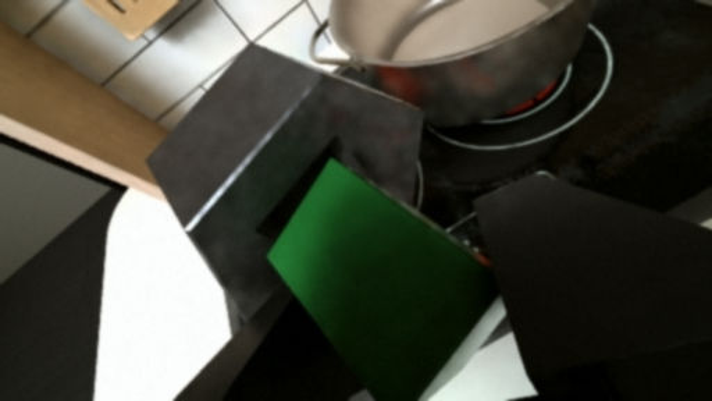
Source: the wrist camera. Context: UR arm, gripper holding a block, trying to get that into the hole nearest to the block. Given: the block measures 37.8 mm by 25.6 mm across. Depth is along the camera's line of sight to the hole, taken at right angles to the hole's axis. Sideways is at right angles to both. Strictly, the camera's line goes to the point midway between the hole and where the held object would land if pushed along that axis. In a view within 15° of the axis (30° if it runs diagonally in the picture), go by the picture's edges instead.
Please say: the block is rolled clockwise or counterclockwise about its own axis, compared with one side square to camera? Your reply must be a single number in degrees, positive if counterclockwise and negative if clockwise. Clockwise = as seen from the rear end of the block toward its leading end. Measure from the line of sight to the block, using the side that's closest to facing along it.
13
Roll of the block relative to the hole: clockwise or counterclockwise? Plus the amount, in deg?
11° counterclockwise
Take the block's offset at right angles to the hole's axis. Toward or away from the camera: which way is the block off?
Away from the camera
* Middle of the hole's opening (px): [338, 215]
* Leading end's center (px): [347, 224]
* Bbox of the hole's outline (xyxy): [253, 134, 393, 270]
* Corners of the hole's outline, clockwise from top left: [336, 134], [393, 205], [339, 270], [253, 231]
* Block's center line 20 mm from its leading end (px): [403, 274]
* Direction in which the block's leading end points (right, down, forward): [-0.64, -0.51, 0.58]
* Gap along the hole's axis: 3 mm
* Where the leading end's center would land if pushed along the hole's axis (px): [341, 218]
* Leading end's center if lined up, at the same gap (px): [344, 221]
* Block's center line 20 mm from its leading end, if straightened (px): [404, 273]
